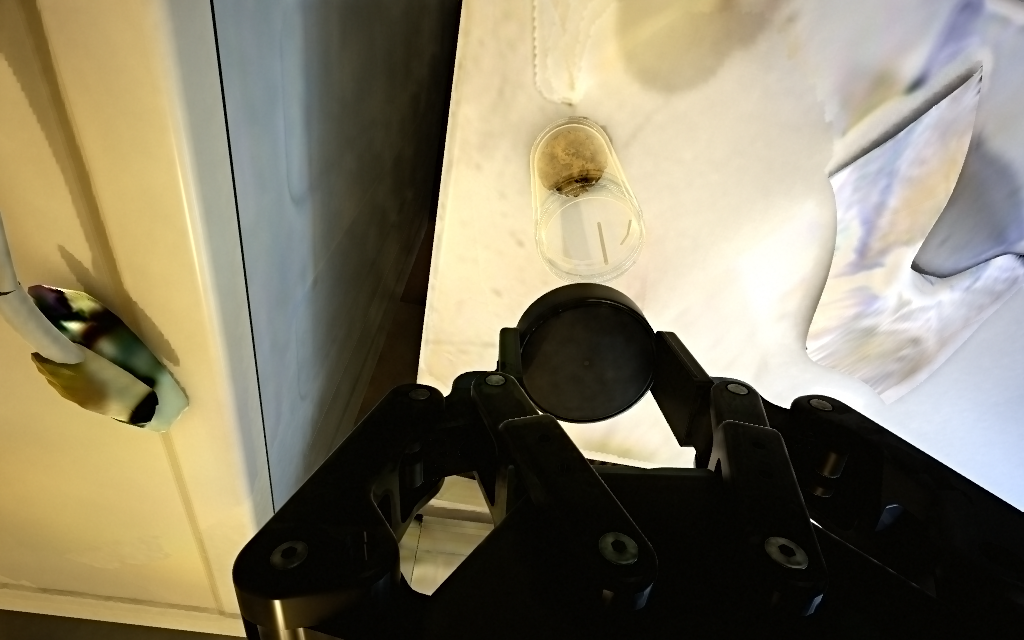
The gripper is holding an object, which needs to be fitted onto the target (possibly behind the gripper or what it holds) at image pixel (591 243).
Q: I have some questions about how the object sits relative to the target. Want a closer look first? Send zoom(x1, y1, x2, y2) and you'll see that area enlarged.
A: zoom(370, 80, 750, 460)
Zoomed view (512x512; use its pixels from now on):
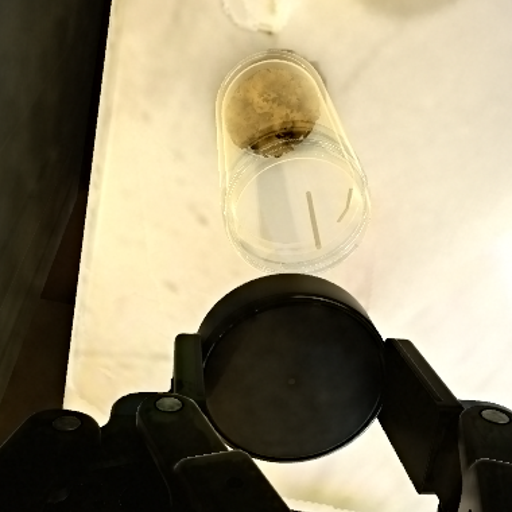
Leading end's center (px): [284, 358]
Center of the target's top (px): [298, 220]
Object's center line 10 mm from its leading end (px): [289, 377]
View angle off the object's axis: 30.1 degrees
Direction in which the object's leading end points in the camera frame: [-0.01, -0.43, 0.90]
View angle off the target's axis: 29.0 degrees
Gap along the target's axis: 43.9 mm
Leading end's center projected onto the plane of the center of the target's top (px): [272, 271]
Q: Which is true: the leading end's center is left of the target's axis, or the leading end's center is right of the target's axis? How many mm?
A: Left, 10.8 mm
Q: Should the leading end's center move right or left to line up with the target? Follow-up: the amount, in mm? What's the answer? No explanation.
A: Right, 10.8 mm
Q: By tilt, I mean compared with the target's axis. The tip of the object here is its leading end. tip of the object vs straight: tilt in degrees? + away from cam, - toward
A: +10.6°
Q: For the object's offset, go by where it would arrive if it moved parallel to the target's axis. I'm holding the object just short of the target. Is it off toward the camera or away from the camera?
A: It's off away from the camera.
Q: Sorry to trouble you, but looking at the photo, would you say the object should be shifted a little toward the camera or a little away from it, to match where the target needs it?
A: toward
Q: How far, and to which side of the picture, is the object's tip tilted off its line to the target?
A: 4.7° to the left
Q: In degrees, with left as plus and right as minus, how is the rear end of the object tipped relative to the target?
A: -4.7°
